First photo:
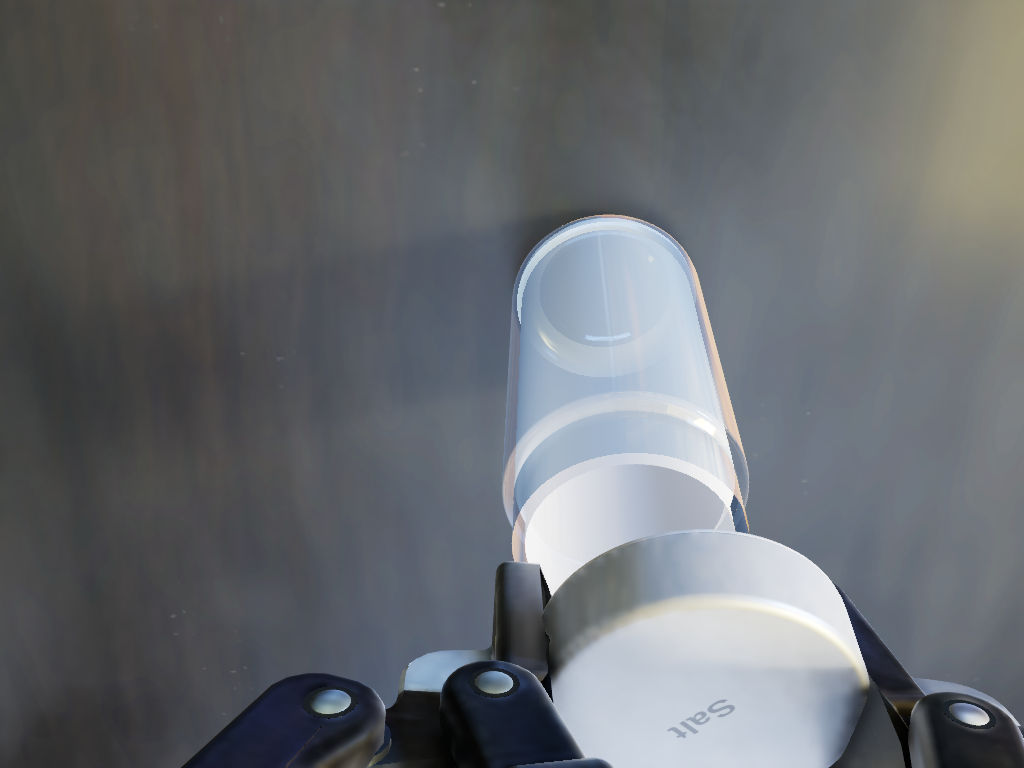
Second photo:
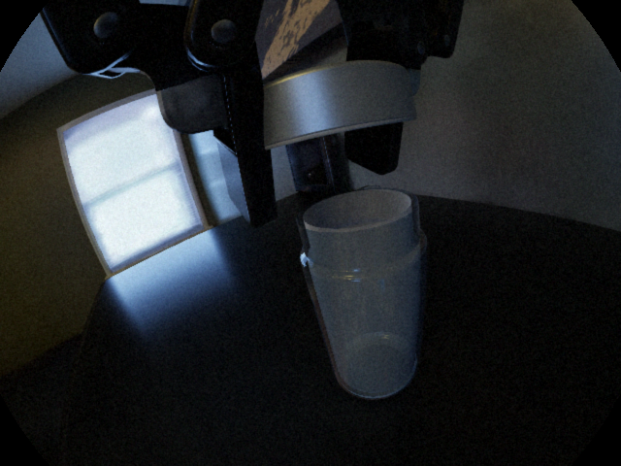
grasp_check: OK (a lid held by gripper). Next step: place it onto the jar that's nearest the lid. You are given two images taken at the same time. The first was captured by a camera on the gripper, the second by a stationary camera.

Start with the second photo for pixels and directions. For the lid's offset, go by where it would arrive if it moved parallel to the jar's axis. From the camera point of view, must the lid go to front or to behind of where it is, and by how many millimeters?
To behind, 7.3 mm
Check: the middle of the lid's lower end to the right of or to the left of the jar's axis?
left
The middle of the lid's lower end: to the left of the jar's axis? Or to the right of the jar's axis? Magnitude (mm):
left, 2.4 mm
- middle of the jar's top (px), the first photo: (625, 500)
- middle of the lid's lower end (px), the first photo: (689, 641)
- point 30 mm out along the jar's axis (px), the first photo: (638, 632)
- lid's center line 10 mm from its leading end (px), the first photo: (699, 698)
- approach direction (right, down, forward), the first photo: [0.03, -0.56, 0.83]
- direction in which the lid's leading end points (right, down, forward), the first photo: [0.02, -0.57, 0.82]
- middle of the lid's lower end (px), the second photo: (333, 132)
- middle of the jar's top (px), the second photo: (361, 237)
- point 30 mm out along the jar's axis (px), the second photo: (345, 146)
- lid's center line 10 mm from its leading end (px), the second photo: (325, 97)
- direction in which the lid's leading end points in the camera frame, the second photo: [0.23, 0.89, 0.38]
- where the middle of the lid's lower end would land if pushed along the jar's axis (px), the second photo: (355, 248)
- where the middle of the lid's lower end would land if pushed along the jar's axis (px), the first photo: (665, 485)
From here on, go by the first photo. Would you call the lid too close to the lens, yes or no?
Yes
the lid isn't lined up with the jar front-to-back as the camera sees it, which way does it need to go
back, away from the camera
